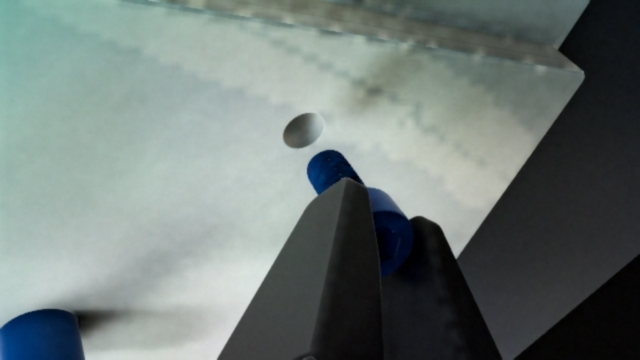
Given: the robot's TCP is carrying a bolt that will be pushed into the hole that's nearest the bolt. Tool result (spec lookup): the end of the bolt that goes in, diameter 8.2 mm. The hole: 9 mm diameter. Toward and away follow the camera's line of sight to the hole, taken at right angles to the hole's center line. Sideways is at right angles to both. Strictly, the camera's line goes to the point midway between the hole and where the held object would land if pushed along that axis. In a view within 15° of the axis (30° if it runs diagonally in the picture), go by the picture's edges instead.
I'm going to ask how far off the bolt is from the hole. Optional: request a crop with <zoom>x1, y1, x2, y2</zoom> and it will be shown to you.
<zoom>240, 70, 380, 210</zoom>
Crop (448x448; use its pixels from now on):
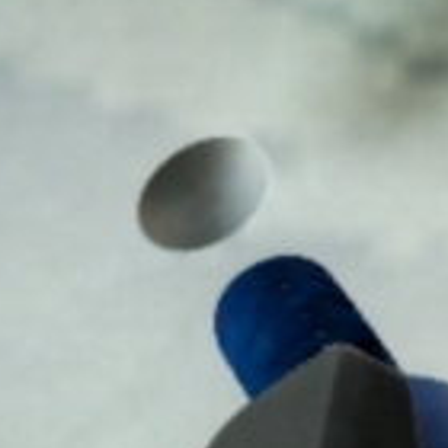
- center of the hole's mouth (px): (205, 196)
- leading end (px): (275, 312)
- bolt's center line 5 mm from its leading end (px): (298, 348)
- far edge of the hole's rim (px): (231, 236)
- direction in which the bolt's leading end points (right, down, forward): [-0.27, -0.44, 0.86]
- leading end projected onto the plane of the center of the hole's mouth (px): (204, 201)

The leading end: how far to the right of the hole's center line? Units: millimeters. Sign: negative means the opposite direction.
-0.3

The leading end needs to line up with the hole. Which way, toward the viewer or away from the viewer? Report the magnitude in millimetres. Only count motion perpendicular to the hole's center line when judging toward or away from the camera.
toward, 0.3 mm

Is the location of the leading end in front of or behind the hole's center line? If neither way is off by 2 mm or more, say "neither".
neither

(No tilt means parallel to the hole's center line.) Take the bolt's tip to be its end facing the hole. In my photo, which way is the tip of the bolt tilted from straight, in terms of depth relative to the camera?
Away from the camera

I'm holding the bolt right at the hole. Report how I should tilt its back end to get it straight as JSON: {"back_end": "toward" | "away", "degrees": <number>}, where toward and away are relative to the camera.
{"back_end": "away", "degrees": 20}
